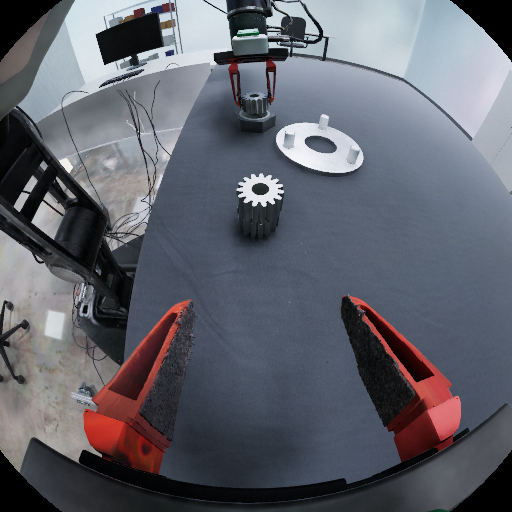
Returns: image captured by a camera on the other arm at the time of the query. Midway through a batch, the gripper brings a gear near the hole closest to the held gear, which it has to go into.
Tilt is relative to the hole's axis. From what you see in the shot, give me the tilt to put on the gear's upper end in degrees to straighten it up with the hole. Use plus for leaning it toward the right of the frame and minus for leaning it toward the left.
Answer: 4°

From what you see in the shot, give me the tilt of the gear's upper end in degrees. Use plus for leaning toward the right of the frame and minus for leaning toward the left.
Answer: -4°

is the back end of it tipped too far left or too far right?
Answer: left
